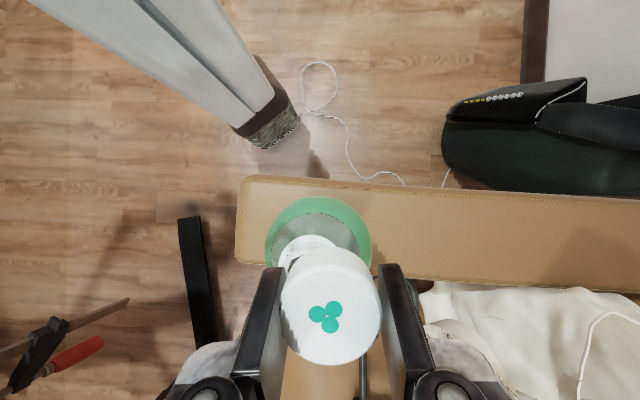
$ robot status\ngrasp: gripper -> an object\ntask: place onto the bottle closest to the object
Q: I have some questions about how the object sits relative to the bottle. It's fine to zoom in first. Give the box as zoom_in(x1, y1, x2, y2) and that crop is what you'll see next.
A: zoom_in(230, 190, 440, 400)
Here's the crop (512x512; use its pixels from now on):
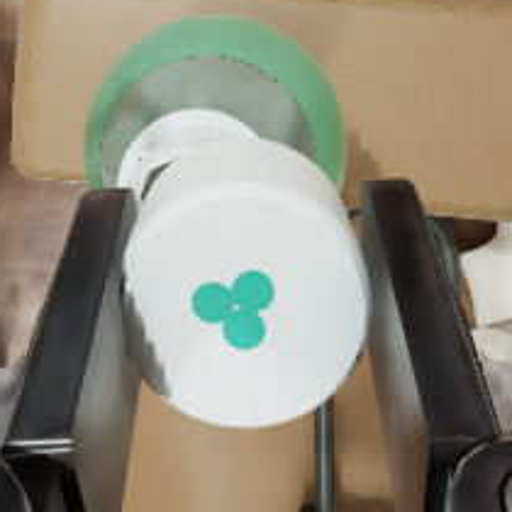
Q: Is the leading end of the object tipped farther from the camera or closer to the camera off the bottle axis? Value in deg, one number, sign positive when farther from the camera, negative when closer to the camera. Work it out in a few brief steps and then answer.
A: Leading end at (243, 241)
10 mm back along its center line: (243, 275)
If it were straight, that would be at (241, 268)
The difference has a component of 7.3 px farther from the camera
At about 7.87 px/mm, that's 7.3 / 7.87 = 0.9 mm
Its back end leans asin(0.9 / 10) = 5° that way, so its leading end points closer to the camera
Answer: -5
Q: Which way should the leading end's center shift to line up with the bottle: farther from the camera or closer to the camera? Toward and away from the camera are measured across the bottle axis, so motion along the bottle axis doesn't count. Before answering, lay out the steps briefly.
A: Leading end at (243, 241), bottle at (186, 218)
Gap along the axis ≈ 21.1 mm
Pushed straight on, it lands at (245, 200)
Its miss has a component of 29.5 px closer to the camera
Scale that way ≈ 5.82 px/mm
Offset = 29.5 / 5.82 = 5.1 mm
Answer: farther
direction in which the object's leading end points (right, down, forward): [0.03, -0.12, 0.99]
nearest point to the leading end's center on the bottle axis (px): (171, 262)
